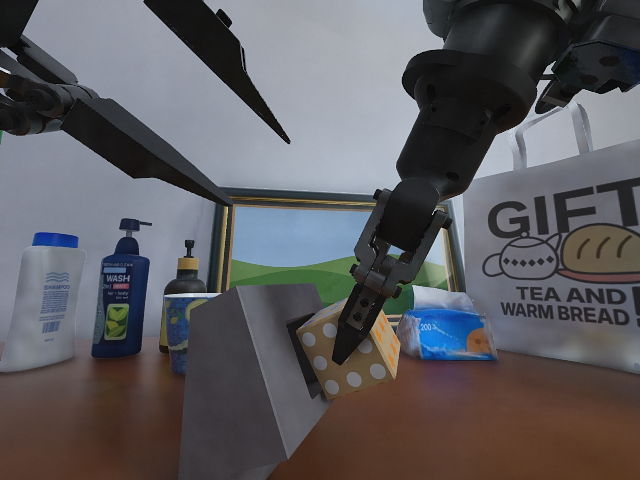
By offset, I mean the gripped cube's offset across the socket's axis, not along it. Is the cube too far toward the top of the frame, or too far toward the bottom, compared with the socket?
Too far toward the bottom

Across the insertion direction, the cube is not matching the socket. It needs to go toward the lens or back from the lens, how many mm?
Toward the lens, 8 mm.

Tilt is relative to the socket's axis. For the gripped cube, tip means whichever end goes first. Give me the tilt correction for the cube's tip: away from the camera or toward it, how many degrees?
Toward the camera, 2.8°

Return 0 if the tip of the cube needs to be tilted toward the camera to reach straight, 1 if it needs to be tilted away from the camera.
0

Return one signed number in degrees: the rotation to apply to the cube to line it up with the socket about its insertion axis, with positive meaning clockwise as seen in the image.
10.0
